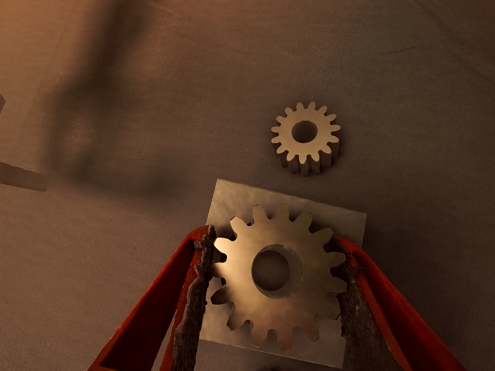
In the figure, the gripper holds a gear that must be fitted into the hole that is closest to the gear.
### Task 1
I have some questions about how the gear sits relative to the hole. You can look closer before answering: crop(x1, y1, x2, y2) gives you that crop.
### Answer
crop(170, 120, 390, 340)
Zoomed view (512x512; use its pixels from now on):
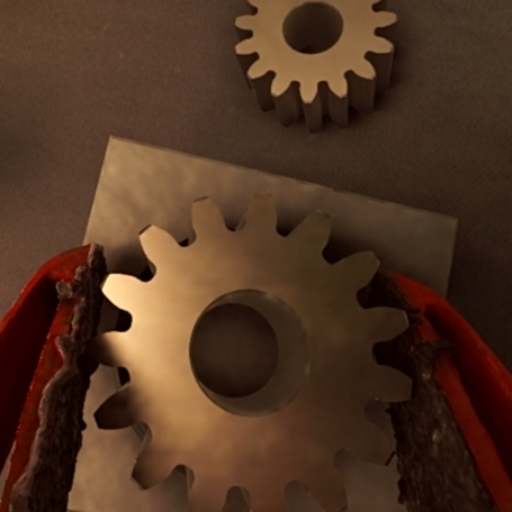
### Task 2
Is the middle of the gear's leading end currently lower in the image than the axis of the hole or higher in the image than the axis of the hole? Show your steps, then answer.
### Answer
Leading end at (233, 349), hole at (236, 353)
Gap along the axis ≈ 4.2 mm
Pushed straight in, it lands at (229, 344)
Its miss has a component of 8.5 px toward the top of the picture
Scale that way ≈ 5.94 px/mm
Offset = 8.5 / 5.94 = 1.4 mm
Final answer: Higher
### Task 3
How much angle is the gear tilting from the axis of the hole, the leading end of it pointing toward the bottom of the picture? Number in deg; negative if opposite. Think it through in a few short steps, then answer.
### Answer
Leading end at (233, 349)
20 mm back along its center line: (246, 350)
If it were straight, that would be at (257, 376)
The difference has a component of 25.4 px toward the top of the picture
At about 7.64 px/mm, that's 25.4 / 7.64 = 3.3 mm
Its tail end leans asin(3.3 / 20) = 9° that way, so its leading end points toward the bottom of the picture
Final answer: 9
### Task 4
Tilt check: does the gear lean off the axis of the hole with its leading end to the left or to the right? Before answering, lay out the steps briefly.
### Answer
Leading end at (233, 349)
20 mm back along its center line: (246, 350)
If it were straight, that would be at (257, 376)
The difference has a component of 10.3 px to the left
At about 7.3 px/mm, that's 10.3 / 7.3 = 1.4 mm
Its tail end leans asin(1.4 / 20) = 4° that way, so its leading end points to the right
Final answer: Right
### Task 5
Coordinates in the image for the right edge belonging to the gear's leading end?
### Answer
(359, 347)
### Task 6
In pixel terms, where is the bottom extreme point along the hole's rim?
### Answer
(238, 487)
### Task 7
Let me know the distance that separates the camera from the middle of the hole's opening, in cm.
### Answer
11.3 cm
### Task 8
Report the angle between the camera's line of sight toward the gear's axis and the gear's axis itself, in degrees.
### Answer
5
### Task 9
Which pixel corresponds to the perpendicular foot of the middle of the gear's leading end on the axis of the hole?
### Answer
(241, 358)
